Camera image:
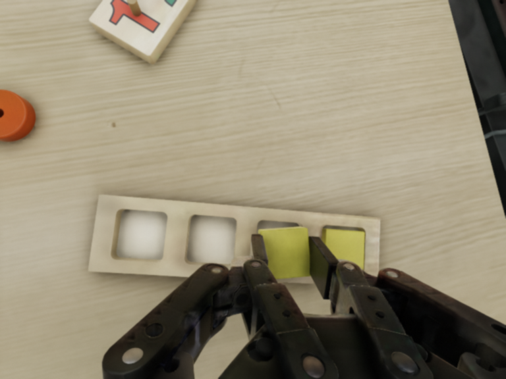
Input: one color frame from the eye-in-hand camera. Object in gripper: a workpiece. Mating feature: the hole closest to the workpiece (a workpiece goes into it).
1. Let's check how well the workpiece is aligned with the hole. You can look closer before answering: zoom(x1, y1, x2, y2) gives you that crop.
zoom(220, 210, 330, 320)
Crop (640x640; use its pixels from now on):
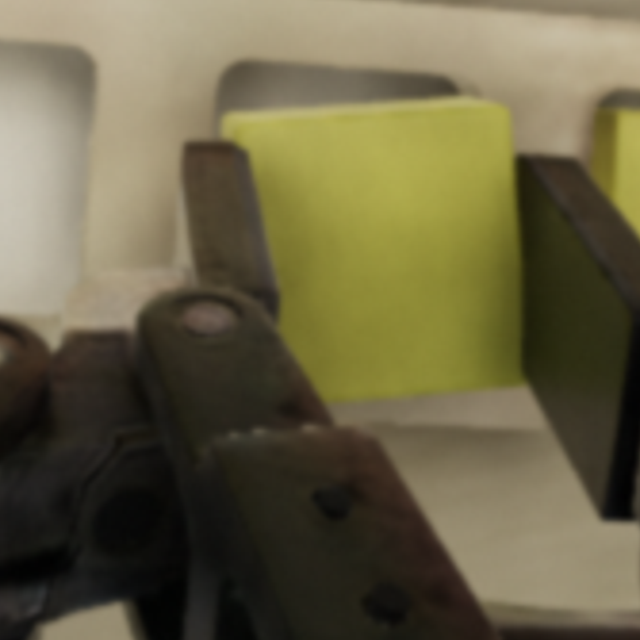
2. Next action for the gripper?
Turn the workpiece 8 degrees clockwise, as seen from its back end. Then push it straight in.
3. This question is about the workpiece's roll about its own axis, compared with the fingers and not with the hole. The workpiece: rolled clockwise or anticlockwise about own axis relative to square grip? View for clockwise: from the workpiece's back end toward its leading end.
Anticlockwise
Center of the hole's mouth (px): (343, 206)
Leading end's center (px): (354, 232)
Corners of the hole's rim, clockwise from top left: (218, 56), (484, 77), (467, 357), (195, 340)
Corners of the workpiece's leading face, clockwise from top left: (219, 112), (470, 95), (489, 352), (235, 374)
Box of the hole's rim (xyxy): [195, 56, 484, 357]
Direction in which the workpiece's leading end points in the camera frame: [-0.09, 0.09, 0.99]
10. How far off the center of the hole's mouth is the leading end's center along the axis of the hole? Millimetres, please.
Hard to tell from nearly end-on: roughly 8 to 29 mm. A side view would help.
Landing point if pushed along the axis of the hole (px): (329, 216)
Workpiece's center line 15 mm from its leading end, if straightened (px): (384, 252)
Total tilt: 1 degree
